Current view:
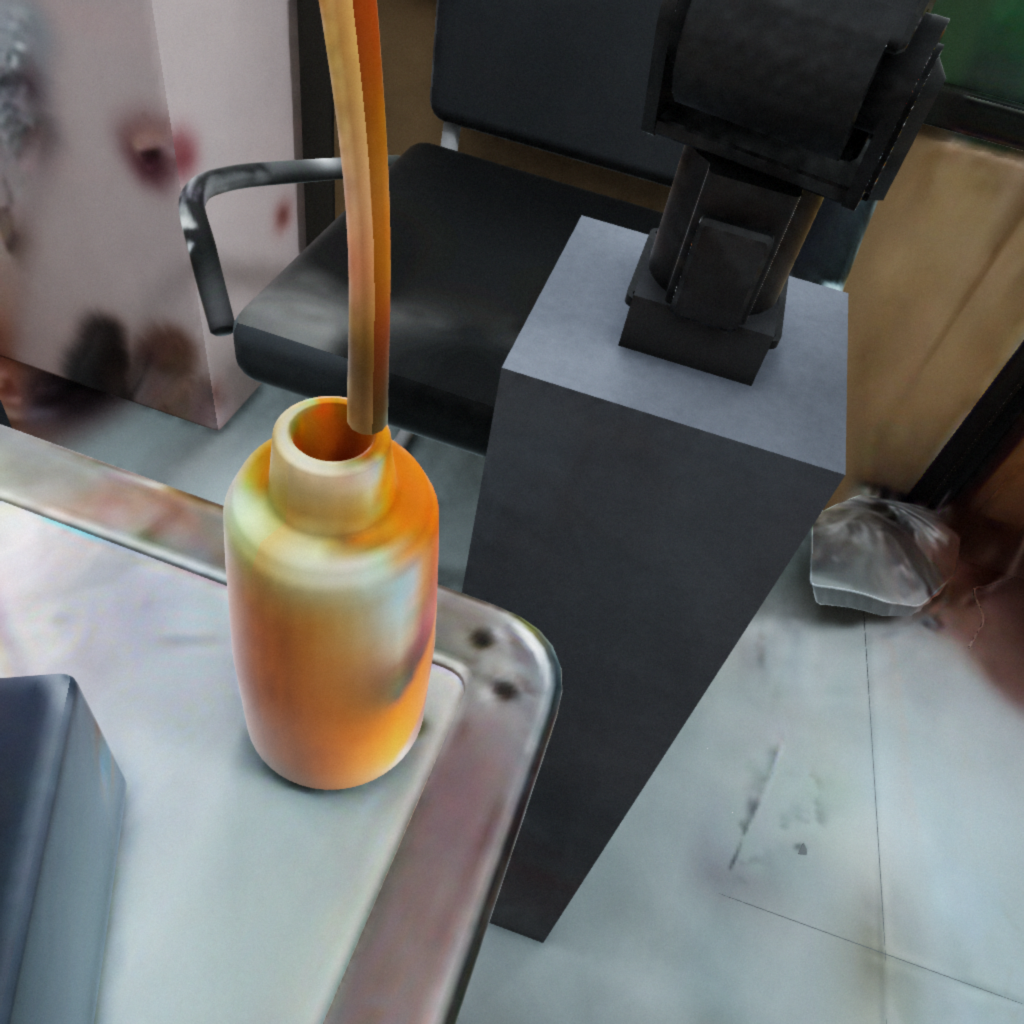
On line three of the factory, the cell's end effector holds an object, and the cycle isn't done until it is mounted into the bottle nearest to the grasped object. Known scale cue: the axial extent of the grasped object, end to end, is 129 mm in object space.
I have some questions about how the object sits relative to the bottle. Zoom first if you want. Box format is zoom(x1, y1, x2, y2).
zoom(240, 250, 550, 560)
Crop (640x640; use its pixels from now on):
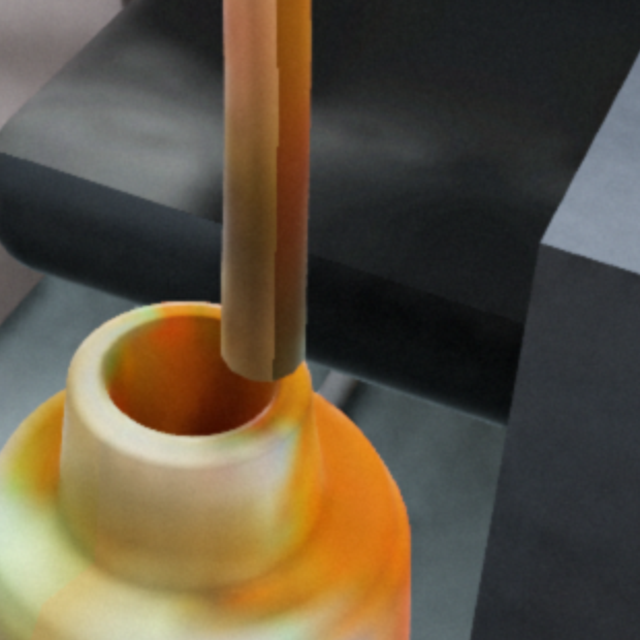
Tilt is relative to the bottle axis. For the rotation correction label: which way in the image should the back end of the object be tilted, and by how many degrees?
Right, 4°
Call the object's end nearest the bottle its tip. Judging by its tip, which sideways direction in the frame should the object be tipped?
Left
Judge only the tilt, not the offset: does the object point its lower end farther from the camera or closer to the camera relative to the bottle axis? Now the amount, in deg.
6° farther
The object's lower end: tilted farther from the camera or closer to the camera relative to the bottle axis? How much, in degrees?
6° farther
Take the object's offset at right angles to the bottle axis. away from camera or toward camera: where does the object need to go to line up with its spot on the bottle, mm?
away from camera, 3 mm
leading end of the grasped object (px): [264, 356]
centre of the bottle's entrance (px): [191, 374]
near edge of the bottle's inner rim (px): [189, 436]
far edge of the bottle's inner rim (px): [192, 317]
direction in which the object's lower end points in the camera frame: [-0.09, 0.59, 0.81]
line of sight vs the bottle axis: 47°
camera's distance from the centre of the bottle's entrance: 14.7 cm
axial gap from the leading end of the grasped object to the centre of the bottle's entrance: 0.005 m
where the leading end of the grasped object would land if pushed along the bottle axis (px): [263, 400]
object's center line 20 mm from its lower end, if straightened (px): [269, 153]
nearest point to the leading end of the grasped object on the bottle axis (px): [190, 330]
